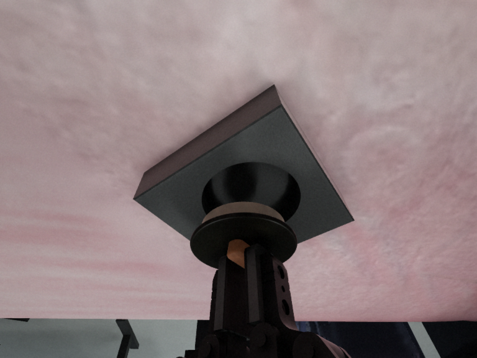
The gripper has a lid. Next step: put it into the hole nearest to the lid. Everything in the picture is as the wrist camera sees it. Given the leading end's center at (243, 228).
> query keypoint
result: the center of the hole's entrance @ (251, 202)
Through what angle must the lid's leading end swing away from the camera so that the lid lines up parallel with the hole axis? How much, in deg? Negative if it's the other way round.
5

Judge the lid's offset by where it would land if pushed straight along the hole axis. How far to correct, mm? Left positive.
-5.8 mm

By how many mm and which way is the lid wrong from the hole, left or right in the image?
5.8 mm left

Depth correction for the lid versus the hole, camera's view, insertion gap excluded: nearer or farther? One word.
nearer

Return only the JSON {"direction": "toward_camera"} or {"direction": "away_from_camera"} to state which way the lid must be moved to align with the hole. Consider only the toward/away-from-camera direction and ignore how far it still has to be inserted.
{"direction": "toward_camera"}
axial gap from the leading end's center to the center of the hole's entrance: 14.6 mm
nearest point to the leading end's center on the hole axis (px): (252, 220)
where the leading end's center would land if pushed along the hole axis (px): (242, 210)
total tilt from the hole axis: 5°
